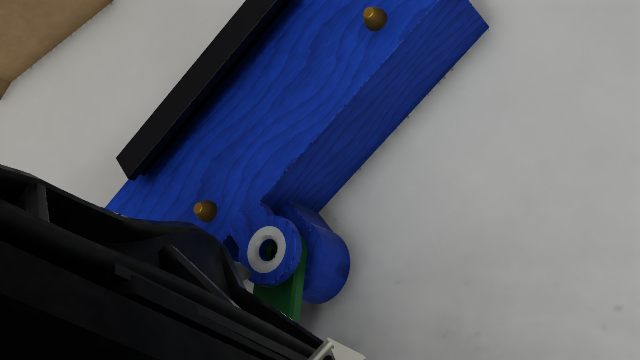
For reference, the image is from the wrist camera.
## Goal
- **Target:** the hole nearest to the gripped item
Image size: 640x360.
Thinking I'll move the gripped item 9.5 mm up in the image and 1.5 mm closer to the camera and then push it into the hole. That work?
Not yet. Tilt the gripped item's tail end 5 degrees up in the image and 4 degrees farther from the camera, pivoting on its leading end. Then make that move, and push it straight in.
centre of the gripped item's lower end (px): (249, 274)
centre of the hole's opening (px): (266, 249)
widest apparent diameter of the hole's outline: 26 px
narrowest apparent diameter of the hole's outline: 20 px
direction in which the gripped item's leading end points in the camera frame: [0.51, 0.19, 0.84]
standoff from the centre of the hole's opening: 2.8 mm
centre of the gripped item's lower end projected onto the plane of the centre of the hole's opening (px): (254, 275)
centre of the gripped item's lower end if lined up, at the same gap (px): (261, 247)
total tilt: 6 degrees
